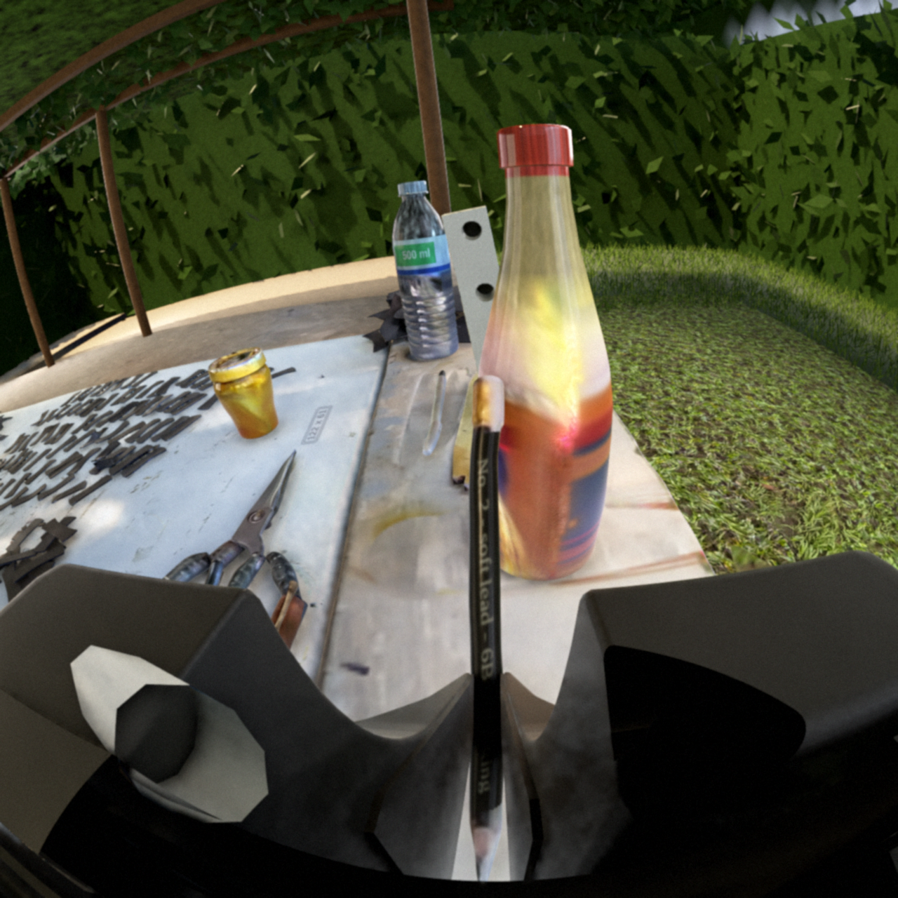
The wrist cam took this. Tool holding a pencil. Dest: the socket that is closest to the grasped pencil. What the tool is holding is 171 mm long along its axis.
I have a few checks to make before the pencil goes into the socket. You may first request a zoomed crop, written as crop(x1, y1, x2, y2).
crop(350, 280, 640, 570)
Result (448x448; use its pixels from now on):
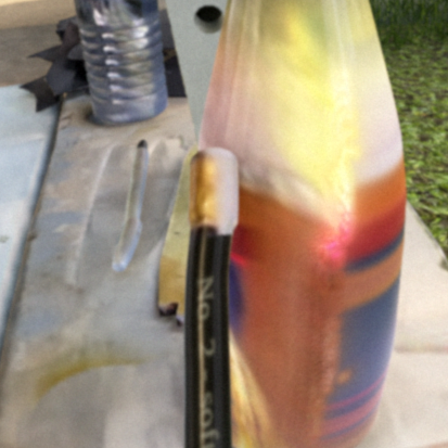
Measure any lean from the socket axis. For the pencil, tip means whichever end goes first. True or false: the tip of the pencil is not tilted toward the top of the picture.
False
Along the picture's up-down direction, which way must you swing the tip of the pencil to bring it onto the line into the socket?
Downward
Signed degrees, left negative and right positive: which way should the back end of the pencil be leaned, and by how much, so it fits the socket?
-2°
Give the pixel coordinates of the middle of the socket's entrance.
(209, 19)
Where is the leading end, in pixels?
(213, 160)
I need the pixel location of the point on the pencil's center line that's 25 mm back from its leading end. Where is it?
(215, 247)
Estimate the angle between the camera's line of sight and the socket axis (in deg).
12
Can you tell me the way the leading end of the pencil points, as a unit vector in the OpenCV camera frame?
[0.03, -0.87, 0.50]
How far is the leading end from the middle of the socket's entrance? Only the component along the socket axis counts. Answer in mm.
Unclear when looking along the axis: about 141 to 175 mm. A look from the side would settle it.
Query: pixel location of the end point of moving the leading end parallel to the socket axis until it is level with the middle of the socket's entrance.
(208, 20)
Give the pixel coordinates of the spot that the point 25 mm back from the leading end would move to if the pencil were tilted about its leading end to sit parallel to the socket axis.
(214, 208)
